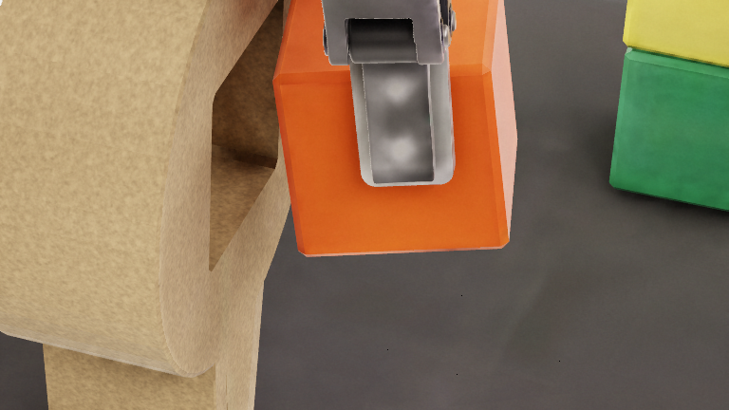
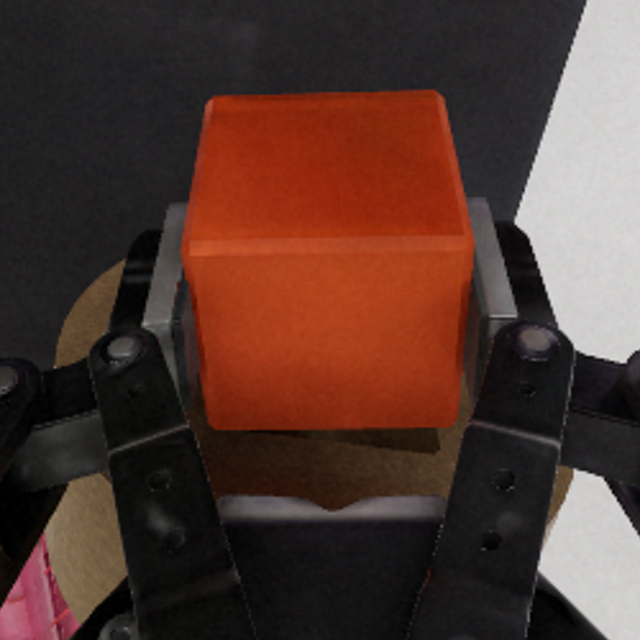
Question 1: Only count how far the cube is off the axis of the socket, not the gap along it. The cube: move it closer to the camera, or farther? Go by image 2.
Farther
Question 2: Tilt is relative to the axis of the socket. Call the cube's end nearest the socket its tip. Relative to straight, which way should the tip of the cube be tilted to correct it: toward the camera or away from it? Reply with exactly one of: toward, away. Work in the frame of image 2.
toward
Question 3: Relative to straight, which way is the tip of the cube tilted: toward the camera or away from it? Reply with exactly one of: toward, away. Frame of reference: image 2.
away
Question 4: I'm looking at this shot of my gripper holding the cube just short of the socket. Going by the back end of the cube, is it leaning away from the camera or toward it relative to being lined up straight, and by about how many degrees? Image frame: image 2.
Toward the camera, 12°
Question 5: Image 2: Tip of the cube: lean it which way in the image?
Left
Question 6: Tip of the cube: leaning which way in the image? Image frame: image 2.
Right
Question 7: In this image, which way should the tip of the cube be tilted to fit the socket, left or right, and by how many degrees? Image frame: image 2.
Left, 10 degrees
